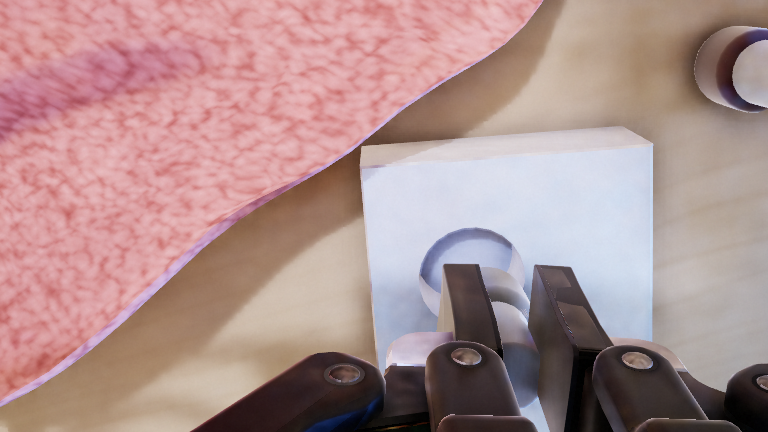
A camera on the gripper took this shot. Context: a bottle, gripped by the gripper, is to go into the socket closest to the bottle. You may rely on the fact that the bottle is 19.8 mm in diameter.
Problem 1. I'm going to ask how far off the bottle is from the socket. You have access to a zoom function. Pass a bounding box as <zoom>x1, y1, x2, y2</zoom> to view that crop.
<zoom>340, 172, 600, 432</zoom>
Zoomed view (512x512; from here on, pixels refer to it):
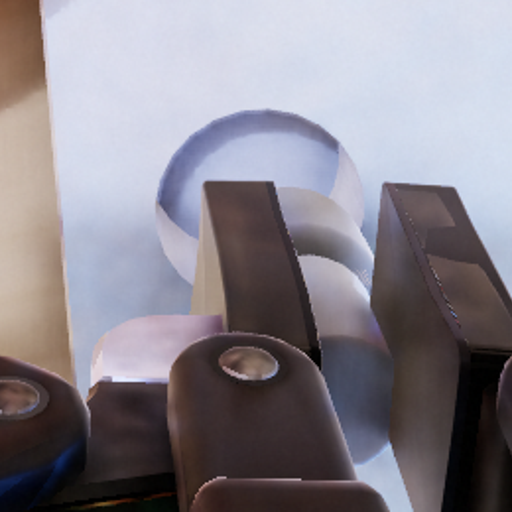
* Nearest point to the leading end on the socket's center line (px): [261, 214]
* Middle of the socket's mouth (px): [259, 209]
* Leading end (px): [283, 261]
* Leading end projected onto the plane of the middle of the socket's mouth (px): [281, 255]

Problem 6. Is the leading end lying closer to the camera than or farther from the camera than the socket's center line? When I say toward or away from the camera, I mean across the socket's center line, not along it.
Farther

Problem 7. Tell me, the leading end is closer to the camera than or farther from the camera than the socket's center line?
Farther

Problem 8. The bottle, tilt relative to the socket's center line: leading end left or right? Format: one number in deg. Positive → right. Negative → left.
0
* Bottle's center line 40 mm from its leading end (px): [332, 398]

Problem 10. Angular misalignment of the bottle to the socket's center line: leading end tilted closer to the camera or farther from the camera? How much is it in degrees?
Farther, 1°
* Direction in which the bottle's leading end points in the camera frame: [-0.01, -0.23, 0.97]
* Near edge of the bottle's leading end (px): [258, 187]
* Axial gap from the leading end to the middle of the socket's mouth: 1.9 mm
